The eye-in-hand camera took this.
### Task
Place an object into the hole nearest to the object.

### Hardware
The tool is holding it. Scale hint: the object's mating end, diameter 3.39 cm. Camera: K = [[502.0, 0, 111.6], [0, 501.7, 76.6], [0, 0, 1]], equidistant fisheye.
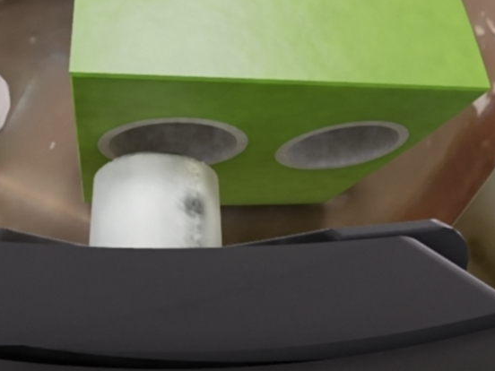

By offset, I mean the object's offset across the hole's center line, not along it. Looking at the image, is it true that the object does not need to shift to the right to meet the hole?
No

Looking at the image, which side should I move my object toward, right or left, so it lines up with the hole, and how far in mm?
Right, 4.7 mm

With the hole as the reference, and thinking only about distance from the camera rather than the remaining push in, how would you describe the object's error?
Further from the camera than the target

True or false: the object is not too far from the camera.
False

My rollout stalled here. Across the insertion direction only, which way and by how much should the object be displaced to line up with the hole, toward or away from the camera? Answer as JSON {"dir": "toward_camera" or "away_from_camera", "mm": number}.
{"dir": "toward_camera", "mm": 5.5}

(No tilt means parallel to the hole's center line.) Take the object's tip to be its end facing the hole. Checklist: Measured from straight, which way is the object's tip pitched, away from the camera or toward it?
The tip is pitched 10° away from the camera.
